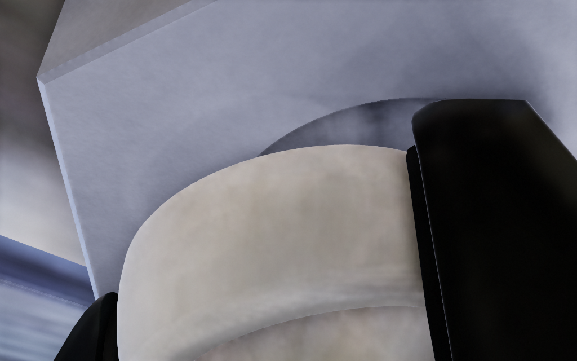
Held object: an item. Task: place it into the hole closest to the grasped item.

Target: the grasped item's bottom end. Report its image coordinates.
(303, 252)
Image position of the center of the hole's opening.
(388, 231)
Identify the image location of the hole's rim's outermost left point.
(223, 256)
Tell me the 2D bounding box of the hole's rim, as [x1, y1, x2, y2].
[218, 97, 562, 322]
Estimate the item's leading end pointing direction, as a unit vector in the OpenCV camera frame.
[-0.15, -0.79, 0.59]
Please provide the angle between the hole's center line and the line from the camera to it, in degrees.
52
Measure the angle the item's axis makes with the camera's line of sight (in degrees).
60
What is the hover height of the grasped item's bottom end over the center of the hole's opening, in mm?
6
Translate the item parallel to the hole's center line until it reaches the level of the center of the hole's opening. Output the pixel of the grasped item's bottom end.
(300, 216)
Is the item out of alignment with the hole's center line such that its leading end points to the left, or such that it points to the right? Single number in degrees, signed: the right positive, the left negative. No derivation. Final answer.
-4
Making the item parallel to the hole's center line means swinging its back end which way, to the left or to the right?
left
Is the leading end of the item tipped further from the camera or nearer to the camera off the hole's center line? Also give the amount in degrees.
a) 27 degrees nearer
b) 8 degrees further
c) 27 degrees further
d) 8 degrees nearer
d
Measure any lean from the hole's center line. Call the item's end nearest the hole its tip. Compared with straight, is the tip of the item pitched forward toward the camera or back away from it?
The tip is pitched forward toward the camera.
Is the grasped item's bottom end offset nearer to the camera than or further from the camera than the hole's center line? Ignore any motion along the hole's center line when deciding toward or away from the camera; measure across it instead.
nearer
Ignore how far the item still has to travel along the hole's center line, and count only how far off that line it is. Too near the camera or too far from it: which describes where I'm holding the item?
Too near the camera.
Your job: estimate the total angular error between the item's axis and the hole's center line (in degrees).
9
